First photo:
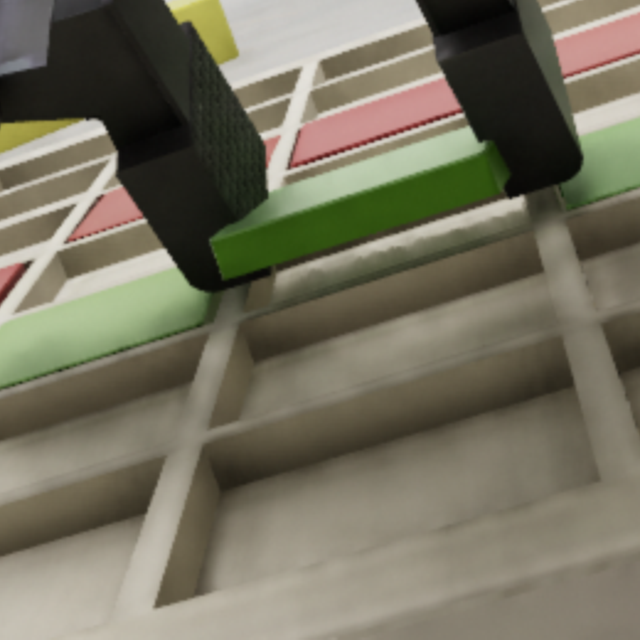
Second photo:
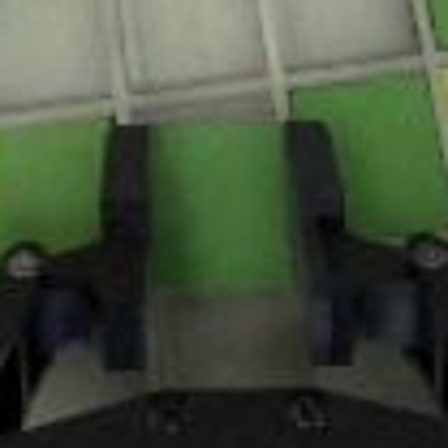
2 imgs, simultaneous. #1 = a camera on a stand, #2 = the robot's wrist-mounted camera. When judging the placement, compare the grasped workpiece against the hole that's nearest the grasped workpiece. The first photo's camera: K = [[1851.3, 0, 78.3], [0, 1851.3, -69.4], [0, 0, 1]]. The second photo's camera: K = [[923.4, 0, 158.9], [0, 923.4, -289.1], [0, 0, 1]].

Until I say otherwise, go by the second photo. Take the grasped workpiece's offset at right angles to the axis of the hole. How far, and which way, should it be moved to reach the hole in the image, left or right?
0.9 mm left

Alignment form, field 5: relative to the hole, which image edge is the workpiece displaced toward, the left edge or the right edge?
Right edge

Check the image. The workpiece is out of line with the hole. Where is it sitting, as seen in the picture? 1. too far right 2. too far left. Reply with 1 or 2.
1

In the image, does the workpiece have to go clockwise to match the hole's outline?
No.

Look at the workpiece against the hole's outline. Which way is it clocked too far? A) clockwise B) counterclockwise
A

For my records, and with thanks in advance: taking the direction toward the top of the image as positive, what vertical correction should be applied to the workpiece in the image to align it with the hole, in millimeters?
+3.0 mm

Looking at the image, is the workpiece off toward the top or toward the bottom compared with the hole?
It's off toward the bottom of the image.

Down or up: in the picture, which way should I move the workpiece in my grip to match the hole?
up

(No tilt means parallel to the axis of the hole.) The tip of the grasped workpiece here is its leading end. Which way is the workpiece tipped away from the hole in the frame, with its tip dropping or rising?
dropping

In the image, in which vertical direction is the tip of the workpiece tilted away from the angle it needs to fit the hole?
Down
